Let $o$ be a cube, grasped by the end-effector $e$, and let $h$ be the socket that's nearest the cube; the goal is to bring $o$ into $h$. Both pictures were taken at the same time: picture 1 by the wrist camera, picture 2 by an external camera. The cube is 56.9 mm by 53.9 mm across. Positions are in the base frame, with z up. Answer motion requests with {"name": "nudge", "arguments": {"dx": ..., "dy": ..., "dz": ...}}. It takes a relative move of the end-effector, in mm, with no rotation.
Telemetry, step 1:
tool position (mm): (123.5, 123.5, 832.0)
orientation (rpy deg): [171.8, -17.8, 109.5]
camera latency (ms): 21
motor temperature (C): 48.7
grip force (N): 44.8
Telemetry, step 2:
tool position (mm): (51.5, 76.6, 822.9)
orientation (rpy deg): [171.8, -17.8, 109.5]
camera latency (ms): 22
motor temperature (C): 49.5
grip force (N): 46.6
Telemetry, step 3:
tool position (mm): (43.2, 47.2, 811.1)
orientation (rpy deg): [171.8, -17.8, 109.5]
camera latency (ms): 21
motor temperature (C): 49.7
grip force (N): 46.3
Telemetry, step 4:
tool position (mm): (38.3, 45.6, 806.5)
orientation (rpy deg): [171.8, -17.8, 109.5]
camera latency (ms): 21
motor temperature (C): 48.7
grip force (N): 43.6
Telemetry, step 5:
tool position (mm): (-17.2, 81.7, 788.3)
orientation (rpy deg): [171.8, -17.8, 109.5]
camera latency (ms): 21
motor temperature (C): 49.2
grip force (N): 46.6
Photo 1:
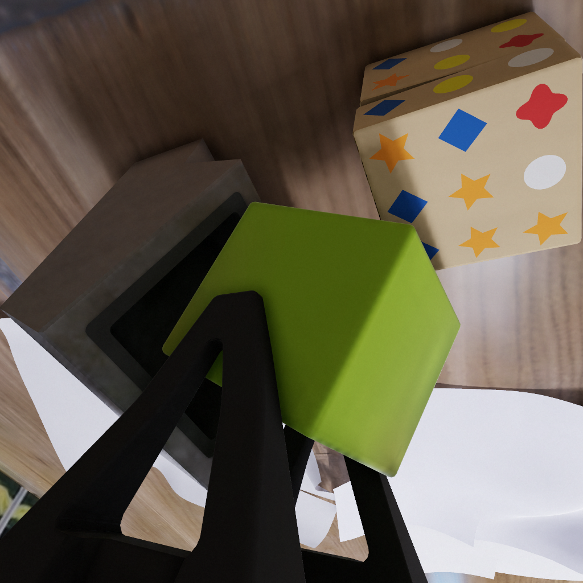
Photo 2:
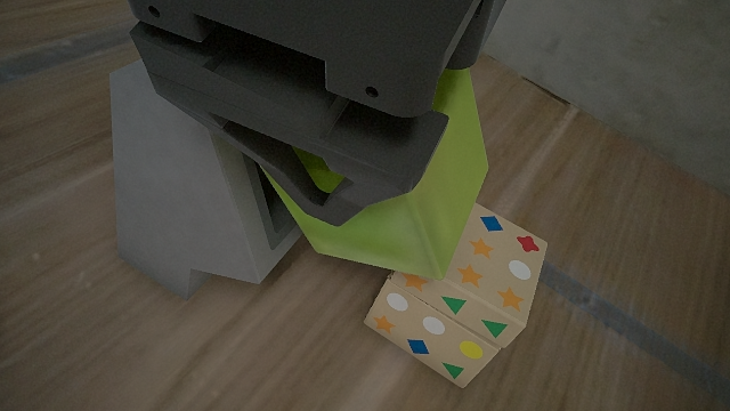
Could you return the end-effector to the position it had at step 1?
{"name": "nudge", "arguments": {"dx": 140.7, "dy": 41.8, "dz": 43.7}}
